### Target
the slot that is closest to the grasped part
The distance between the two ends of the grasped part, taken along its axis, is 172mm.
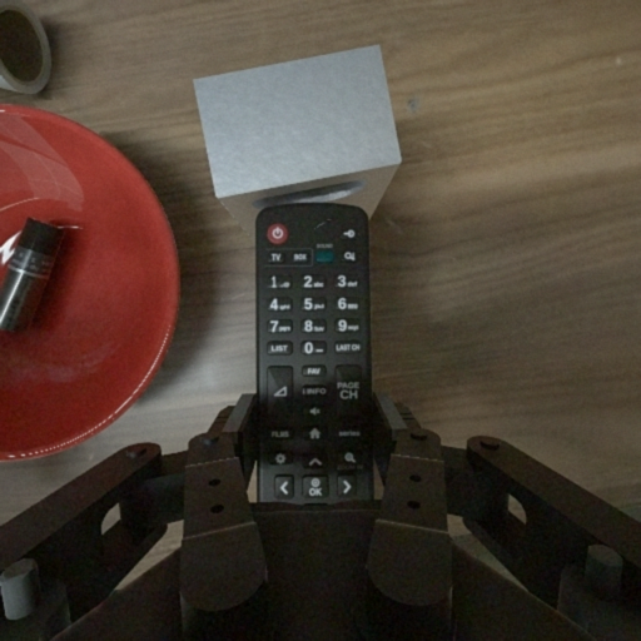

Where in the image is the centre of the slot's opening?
(309, 197)

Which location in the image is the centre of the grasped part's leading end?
(312, 205)

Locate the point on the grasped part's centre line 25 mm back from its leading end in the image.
(313, 267)

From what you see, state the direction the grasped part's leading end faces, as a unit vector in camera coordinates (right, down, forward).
[-0.01, -1.00, 0.00]

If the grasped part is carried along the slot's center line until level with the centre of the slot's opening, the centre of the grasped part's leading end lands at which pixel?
(310, 195)

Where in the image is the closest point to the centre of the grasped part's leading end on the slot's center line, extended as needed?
(311, 207)

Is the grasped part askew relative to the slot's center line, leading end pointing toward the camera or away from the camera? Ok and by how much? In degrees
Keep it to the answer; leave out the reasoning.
away, 1°

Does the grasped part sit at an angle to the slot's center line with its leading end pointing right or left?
right
